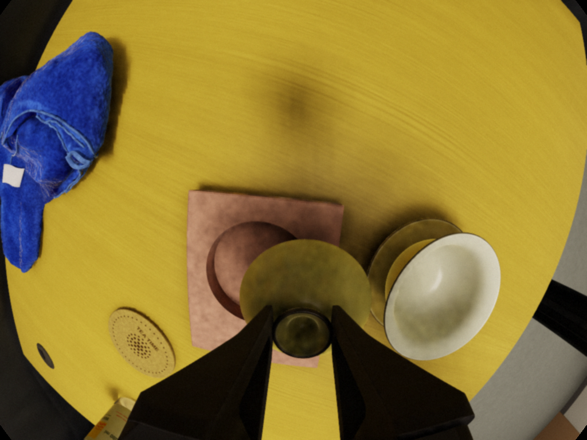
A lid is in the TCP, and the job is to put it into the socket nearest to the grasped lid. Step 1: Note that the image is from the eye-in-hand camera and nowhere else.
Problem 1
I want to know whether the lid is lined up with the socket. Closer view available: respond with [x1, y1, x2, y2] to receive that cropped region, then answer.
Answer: [170, 140, 470, 440]
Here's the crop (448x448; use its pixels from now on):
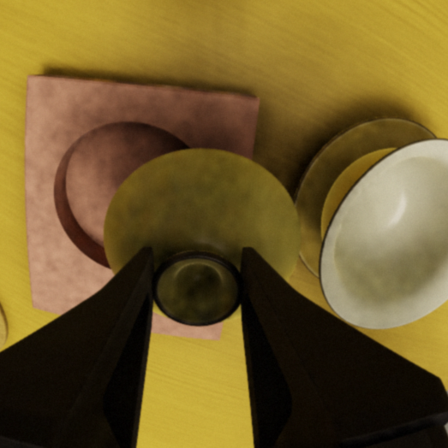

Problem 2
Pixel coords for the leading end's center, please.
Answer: (201, 244)

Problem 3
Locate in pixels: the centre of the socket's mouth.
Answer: (130, 203)

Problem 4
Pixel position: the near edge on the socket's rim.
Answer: (152, 125)

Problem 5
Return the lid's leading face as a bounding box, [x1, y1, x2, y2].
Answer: [104, 147, 299, 321]

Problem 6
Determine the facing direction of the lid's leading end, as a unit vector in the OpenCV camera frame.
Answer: [0.08, -0.13, 0.99]

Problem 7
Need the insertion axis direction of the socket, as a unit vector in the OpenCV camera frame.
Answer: [0.07, -0.14, 0.99]

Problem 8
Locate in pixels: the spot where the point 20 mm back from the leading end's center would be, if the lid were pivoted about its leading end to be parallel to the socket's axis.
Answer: (199, 271)

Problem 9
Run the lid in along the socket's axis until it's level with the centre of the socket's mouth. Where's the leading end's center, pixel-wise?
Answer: (203, 210)

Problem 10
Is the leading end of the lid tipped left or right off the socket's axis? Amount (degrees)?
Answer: 1° right

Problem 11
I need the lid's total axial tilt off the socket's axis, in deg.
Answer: 1
